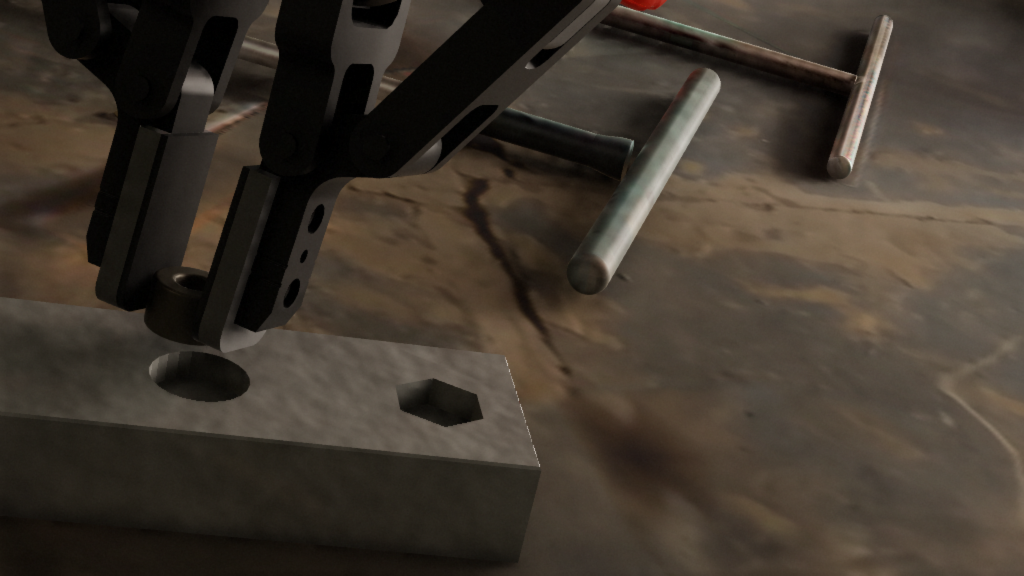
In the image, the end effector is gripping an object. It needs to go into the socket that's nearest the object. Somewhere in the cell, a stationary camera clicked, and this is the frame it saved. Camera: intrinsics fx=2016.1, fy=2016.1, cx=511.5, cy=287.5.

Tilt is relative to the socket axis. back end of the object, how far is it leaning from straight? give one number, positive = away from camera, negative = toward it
+5°
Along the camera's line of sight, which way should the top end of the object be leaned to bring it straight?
Toward the camera
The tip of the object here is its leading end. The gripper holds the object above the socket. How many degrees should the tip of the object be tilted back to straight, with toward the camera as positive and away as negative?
-5°
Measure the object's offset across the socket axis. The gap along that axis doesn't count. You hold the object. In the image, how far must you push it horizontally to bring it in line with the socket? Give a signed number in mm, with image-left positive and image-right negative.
-5 mm
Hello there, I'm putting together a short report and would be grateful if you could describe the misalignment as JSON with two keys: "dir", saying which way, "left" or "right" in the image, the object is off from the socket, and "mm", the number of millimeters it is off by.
{"dir": "left", "mm": 5}
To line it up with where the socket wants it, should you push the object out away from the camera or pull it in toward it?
Pull in
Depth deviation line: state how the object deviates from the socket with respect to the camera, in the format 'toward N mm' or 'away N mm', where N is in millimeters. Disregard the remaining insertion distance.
away 11 mm
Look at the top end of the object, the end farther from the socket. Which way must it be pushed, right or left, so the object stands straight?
Left
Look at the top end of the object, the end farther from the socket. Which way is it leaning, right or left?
Right
